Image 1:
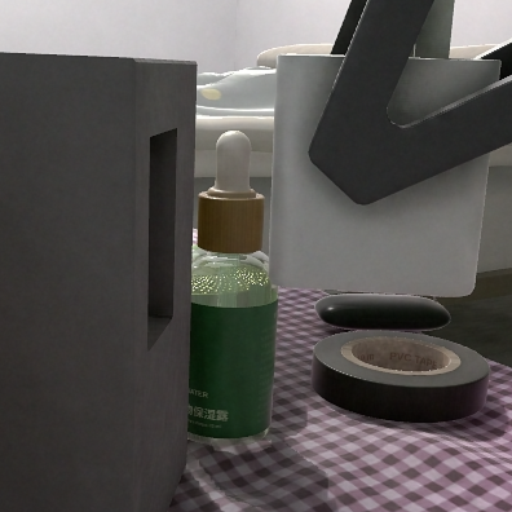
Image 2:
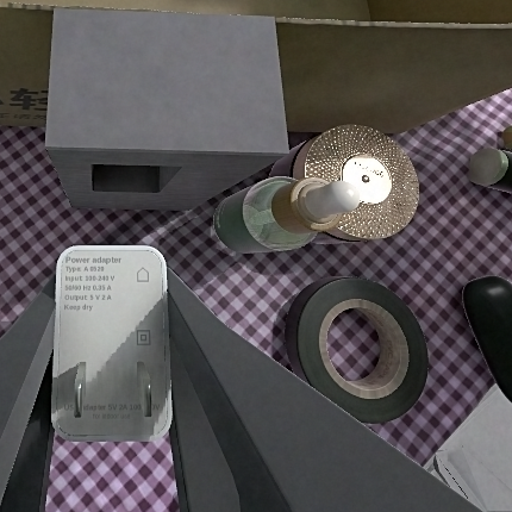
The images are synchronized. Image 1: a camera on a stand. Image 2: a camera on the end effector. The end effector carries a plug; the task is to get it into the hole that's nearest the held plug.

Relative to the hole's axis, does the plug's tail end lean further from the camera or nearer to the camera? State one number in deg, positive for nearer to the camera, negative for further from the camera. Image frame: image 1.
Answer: -1

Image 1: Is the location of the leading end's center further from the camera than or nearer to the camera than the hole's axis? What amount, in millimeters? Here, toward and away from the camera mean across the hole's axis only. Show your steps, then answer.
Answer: Image 1: leading end at (274, 167), hole at (162, 236)
Image 2: leading end at (110, 249), hole at (130, 180)
Let g be the gap along the axis, d the offset away from image 1's camera, and s the offset downward in image 1
s ≈ -15.9 mm
In image 1 it looks 21.6 mm out along the axis: 0.98 g + 0.2 d + 0.01 s = 21.6
In image 2 it looks -5.9 mm across the axis (right is positive): 0.97 d - 0.24 s = -5.9
Solving: g = 24.2 mm, d = -10.0 mm
=> Nearer, 10.0 mm

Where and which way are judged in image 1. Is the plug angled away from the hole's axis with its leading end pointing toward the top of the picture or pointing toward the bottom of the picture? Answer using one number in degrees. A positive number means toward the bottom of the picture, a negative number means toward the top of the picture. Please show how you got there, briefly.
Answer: Leading end at (274, 167)
30 mm back along its center line: (426, 173)
If it were straight, that would be at (426, 175)
The difference has a component of 2.4 px toward the top of the picture
At about 5.14 px/mm, that's 2.4 / 5.14 = 0.5 mm
Its tail end leans asin(0.5 / 30) = 1° that way, so its leading end points toward the bottom of the picture
=> 1

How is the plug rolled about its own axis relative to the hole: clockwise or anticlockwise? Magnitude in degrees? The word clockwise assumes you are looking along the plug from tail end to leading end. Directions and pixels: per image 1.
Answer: Anticlockwise, 1°
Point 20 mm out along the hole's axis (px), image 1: (253, 242)
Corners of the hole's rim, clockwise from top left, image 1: (149, 137), (177, 127), (173, 317), (147, 354)
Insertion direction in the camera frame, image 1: [-0.99, -0.08, 0.11]
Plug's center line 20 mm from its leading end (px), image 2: (110, 323)
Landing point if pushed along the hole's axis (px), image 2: (111, 168)
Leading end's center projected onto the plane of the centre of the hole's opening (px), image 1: (156, 160)

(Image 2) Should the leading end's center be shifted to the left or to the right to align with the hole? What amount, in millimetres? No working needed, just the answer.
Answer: Right, 6.3 mm

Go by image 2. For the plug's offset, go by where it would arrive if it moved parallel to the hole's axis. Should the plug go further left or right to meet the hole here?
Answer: right
